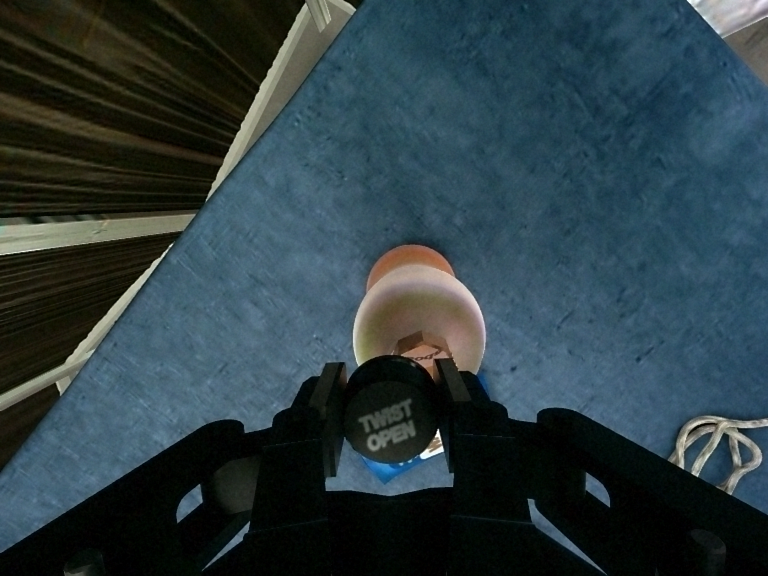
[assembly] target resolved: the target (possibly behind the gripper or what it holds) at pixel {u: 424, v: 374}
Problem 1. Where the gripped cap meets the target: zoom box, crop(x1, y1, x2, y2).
crop(270, 280, 500, 510)
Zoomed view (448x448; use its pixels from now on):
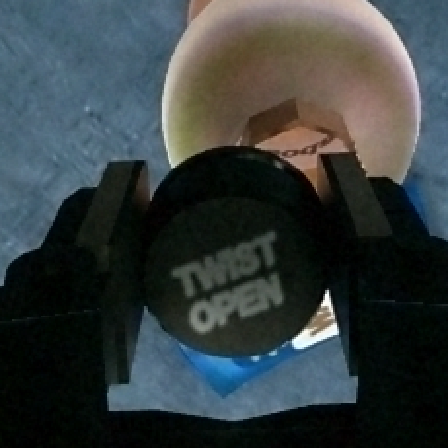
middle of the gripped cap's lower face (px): (235, 229)
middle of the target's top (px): (301, 184)
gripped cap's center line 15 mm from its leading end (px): (236, 273)
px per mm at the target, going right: 5.0
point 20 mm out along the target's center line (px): (310, 230)
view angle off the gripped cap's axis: 27 deg
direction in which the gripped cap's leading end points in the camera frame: [0.01, -0.22, 0.97]
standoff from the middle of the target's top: 15.0 mm
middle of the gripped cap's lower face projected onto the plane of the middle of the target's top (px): (235, 195)
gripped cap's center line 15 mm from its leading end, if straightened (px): (235, 271)

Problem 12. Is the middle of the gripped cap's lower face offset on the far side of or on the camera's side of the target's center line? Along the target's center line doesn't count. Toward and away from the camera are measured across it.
far side

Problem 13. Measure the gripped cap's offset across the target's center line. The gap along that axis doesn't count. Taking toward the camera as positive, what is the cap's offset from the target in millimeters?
-1.2 mm
